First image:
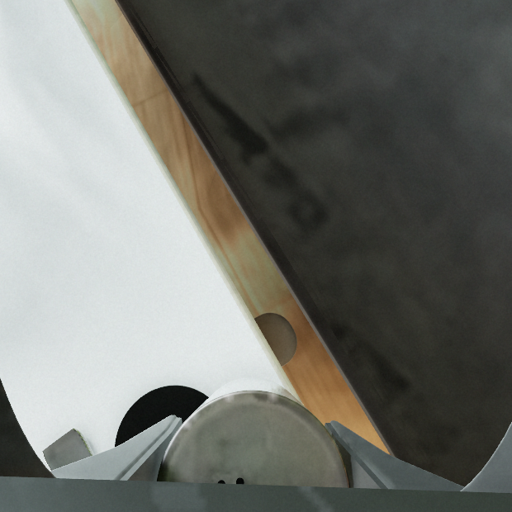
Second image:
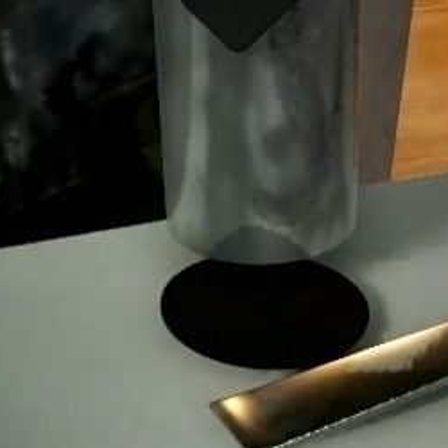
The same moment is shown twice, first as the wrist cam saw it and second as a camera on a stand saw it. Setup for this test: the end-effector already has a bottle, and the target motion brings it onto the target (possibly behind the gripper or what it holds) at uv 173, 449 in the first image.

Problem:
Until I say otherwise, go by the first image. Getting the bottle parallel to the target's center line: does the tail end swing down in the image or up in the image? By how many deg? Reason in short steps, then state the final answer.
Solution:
Leading end at (252, 441)
50 mm back along its center line: (252, 470)
If it were straight, that would be at (248, 491)
The difference has a component of 21.0 px up in the image
At about 5.61 px/mm, that's 21.0 / 5.61 = 3.7 mm
Its tail end leans asin(3.7 / 50) = 4° that way, so its leading end points down in the image
Answer: 4° down
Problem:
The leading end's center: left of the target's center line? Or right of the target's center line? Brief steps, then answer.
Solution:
Leading end at (252, 441), target at (173, 449)
Gap along the axis ≈ 3.2 mm
Pushed straight on, it lands at (252, 439)
Its miss has a component of 79.1 px right
Scale that way ≈ 3.62 px/mm
Offset = 79.1 / 3.62 = 21.9 mm
Answer: right
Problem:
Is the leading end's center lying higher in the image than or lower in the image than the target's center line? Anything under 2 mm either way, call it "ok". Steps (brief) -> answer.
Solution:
Leading end at (252, 441), target at (173, 449)
Gap along the axis ≈ 3.2 mm
Pushed straight on, it lands at (252, 439)
Its miss has a component of 11.3 px up in the image
Scale that way ≈ 4.04 px/mm
Offset = 11.3 / 4.04 = 2.8 mm
Answer: higher
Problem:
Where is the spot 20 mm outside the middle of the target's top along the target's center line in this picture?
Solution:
(162, 467)
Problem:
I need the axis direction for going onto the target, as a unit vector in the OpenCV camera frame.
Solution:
[0.03, 0.30, 0.95]
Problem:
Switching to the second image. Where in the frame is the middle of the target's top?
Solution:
(265, 303)
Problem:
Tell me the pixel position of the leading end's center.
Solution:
(261, 219)
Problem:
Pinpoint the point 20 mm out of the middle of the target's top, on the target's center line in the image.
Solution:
(273, 188)
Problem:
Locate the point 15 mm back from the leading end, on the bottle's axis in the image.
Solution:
(259, 136)
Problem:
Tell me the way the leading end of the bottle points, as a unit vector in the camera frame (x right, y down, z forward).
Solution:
[0.02, 0.84, 0.55]
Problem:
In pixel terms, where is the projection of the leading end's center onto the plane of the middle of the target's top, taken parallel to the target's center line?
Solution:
(260, 235)
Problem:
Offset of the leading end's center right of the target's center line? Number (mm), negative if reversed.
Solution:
-1.6
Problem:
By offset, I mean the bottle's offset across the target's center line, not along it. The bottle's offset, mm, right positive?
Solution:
-1.6 mm
